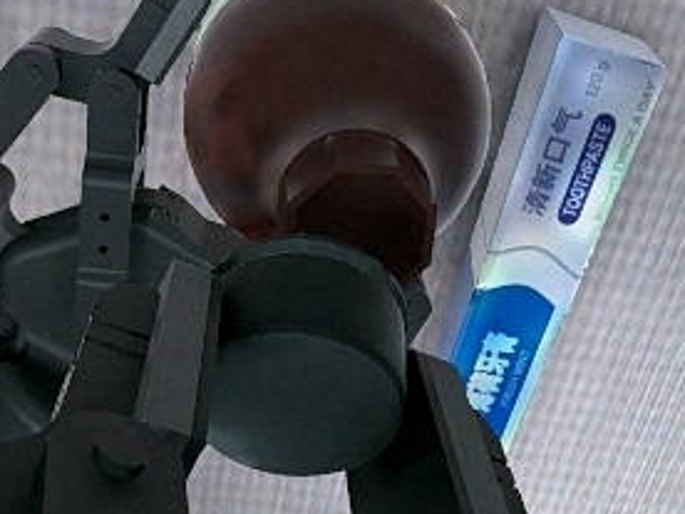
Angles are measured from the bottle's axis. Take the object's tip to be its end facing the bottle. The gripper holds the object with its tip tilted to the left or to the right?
The tip is tilted to the right.

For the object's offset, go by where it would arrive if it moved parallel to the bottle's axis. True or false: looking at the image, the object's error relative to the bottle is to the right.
False

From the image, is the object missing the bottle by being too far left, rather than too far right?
Yes

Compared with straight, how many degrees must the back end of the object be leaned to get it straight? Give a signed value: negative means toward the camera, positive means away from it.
-12°

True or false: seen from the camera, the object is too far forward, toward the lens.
False
